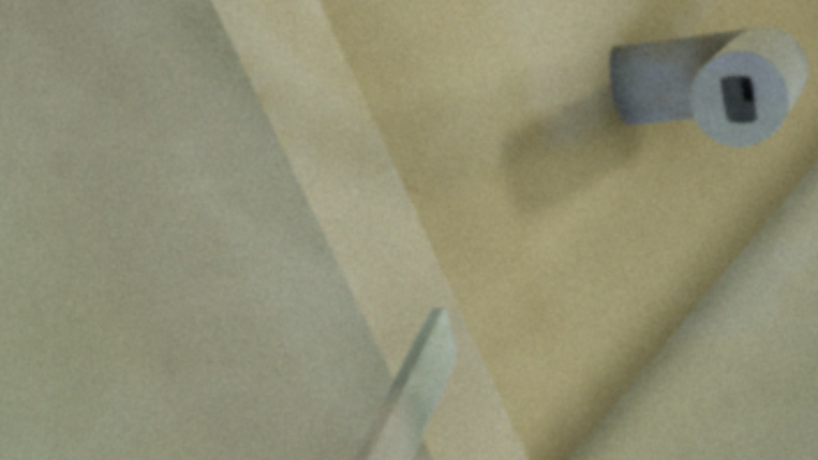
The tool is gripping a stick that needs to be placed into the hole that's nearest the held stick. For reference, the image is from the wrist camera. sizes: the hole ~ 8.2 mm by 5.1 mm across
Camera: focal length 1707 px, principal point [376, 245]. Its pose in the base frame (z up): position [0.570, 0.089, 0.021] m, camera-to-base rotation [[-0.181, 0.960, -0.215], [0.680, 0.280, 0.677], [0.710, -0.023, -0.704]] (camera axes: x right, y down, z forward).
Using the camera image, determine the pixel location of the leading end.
[444, 332]

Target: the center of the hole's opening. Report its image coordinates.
[738, 99]

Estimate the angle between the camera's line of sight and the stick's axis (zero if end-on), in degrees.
22°

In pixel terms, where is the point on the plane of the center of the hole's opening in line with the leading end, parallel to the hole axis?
[712, 79]

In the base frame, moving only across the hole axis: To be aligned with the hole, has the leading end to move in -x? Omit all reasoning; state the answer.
no

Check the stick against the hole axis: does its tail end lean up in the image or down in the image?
down

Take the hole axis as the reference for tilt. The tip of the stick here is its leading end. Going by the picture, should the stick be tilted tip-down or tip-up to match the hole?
tip-down

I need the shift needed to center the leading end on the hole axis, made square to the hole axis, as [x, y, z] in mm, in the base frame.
[2.7, 3.4, 3.4]

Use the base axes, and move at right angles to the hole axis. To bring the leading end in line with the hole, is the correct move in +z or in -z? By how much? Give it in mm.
+z, 3.4 mm

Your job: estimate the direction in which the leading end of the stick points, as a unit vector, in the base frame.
[-0.50, 0.71, -0.50]

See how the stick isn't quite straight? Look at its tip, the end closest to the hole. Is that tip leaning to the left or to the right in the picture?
Left

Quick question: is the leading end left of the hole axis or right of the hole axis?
left

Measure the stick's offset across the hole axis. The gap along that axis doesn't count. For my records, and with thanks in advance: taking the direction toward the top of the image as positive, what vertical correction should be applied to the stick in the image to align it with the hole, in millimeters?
-3.2 mm

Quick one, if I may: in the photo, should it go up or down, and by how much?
Down, 3.2 mm

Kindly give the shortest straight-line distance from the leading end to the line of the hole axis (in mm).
5.5 mm
